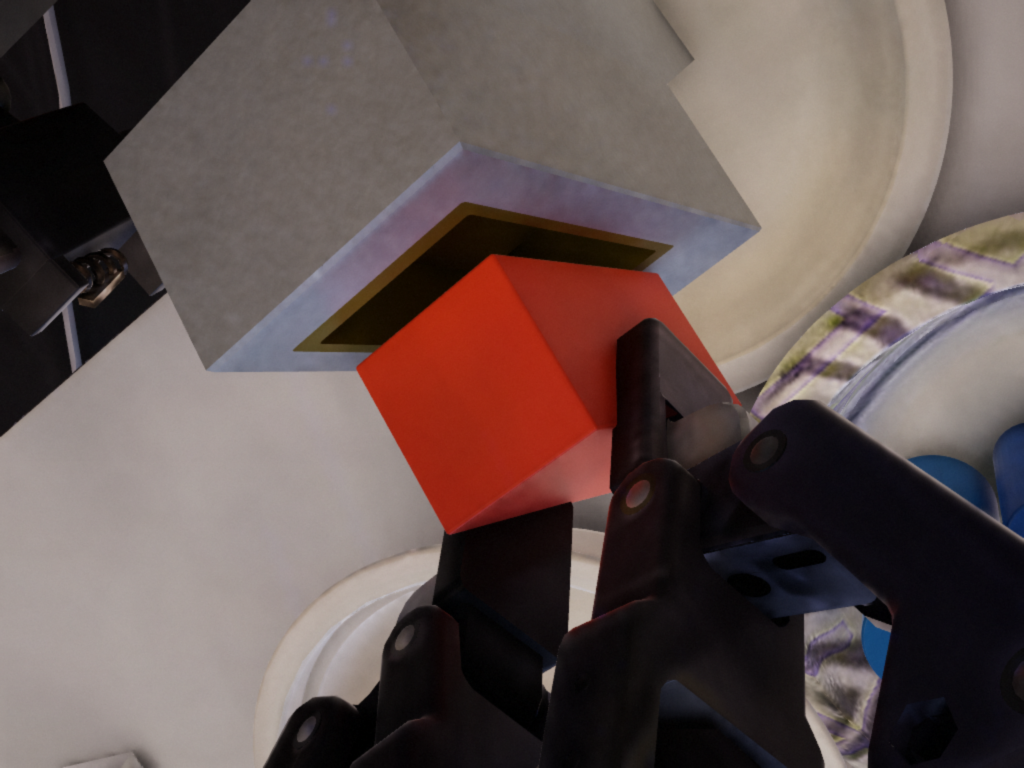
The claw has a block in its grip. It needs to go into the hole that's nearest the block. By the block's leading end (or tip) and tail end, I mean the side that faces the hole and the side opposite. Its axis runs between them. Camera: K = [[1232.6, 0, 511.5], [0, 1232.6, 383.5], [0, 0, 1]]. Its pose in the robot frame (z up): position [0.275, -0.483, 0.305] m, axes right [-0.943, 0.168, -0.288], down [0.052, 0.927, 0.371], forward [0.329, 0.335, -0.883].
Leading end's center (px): [520, 314]
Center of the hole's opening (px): [504, 292]
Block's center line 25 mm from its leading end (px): [597, 443]
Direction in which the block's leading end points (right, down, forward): [-0.49, -0.84, 0.25]
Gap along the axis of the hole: 2 mm
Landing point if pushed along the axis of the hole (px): [514, 304]
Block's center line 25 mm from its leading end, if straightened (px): [594, 443]

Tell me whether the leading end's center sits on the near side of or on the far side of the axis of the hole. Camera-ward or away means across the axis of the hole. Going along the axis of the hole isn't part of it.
Far side

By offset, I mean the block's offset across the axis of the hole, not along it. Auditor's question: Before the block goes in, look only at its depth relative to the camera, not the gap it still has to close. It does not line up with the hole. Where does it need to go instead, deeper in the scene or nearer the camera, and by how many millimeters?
Nearer the camera, 7 mm

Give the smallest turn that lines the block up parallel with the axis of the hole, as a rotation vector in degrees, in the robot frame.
[1, 1, 0]

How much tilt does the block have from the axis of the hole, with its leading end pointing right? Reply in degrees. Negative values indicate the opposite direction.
-1

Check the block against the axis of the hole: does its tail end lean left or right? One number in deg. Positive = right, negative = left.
1

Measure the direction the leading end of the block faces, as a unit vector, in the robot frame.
[0.50, -0.78, -0.39]

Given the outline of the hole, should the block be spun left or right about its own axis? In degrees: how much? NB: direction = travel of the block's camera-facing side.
0°

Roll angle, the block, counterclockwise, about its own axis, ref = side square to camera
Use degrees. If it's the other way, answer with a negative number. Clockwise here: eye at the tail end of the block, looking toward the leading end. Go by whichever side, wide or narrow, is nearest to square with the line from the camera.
24

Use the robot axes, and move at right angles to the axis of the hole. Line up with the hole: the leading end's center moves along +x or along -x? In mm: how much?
-x, 1 mm

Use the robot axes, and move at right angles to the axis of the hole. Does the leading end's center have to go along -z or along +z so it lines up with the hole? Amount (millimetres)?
+z, 6 mm

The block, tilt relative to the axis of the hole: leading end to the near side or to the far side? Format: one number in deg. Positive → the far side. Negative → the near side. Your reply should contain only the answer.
-1
